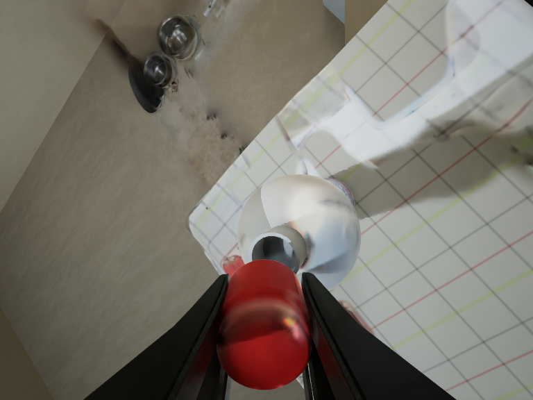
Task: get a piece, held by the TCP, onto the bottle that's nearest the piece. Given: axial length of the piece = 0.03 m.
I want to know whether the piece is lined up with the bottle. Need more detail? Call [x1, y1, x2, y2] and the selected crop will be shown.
[120, 180, 340, 400]
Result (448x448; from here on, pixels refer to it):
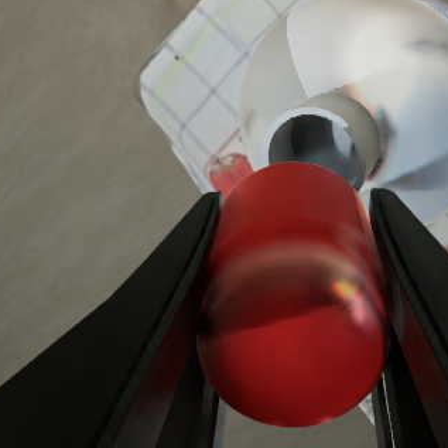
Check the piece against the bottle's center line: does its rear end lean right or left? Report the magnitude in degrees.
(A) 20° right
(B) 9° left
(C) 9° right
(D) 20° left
A
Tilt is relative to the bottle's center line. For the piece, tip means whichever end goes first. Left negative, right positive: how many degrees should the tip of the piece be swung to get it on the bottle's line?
20°
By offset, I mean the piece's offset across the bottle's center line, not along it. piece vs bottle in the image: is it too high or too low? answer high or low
low
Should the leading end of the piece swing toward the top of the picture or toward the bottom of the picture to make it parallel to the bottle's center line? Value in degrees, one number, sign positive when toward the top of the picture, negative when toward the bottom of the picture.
-4
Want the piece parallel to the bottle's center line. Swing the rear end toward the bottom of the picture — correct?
no
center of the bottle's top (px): (312,160)
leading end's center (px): (294,230)
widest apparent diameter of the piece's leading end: 151 px
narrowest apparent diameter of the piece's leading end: 139 px
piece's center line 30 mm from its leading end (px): (294,353)
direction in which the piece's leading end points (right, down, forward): [-0.01, -0.16, 0.99]
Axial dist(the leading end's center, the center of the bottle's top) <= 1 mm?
no
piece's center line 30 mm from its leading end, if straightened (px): (216,330)
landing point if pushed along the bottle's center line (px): (313,205)
